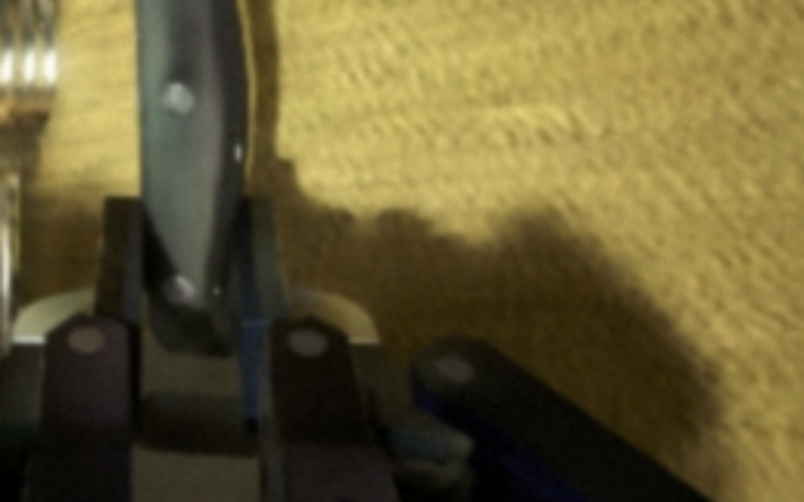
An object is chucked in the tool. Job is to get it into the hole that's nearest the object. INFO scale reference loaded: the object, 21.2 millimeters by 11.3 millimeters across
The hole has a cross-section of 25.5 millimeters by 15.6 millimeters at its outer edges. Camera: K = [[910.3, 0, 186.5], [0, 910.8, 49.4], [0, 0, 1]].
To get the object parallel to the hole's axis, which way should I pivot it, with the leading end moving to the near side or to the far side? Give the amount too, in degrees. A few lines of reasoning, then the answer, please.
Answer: Leading end at [202, 343]
50 mm back along its center line: [200, 115]
If it were straight, that would be at [195, 113]
The difference has a component of 1.4 px to the near side
At about 2.56 px/mm, that's 1.4 / 2.56 = 0.5 mm
Its back end leans asin(0.5 / 50) = 1° that way, so its leading end points to the far side
So: 1 degree to the near side

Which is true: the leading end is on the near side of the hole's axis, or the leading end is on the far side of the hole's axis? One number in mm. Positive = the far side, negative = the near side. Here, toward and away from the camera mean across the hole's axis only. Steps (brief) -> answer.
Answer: Leading end at [202, 343], hole at [201, 423]
Gap along the axis ≈ 13.5 mm
Pushed straight in, it lands at [204, 397]
Its miss has a component of 25.8 px to the far side
Scale that way ≈ 3.77 px/mm
Offset = 25.8 / 3.77 = 6.8 mm
So: 6.8

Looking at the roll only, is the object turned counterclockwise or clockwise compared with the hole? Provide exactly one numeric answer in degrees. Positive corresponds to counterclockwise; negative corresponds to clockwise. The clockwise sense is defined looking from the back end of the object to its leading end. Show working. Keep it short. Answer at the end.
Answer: Across its leading end, its midline runs from [167, 339] to [239, 347]
Matched to the hole, that would run from [166, 340] to [239, 346]
So it's rolled about 2° clockwise
So: -2

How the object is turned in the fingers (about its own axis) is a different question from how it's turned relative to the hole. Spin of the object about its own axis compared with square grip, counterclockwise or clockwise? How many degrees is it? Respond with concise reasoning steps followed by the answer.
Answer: Across its leading end, its midline runs from [167, 339] to [239, 347]
Square in the fingers, that would run from [166, 344] to [239, 342]
So it's rolled about 11° clockwise
So: 11 degrees clockwise

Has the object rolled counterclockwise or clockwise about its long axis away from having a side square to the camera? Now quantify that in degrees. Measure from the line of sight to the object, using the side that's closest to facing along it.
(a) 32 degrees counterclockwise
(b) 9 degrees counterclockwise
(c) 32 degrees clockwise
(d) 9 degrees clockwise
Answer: d

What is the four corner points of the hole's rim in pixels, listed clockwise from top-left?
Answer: [144, 389], [269, 398], [265, 460], [129, 449]

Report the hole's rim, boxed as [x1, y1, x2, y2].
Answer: [129, 389, 269, 460]

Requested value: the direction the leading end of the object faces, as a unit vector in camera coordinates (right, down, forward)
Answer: [0.01, 0.92, 0.39]

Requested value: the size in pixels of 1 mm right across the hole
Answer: 5.1

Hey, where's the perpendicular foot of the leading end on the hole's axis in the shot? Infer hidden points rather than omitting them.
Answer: [200, 368]
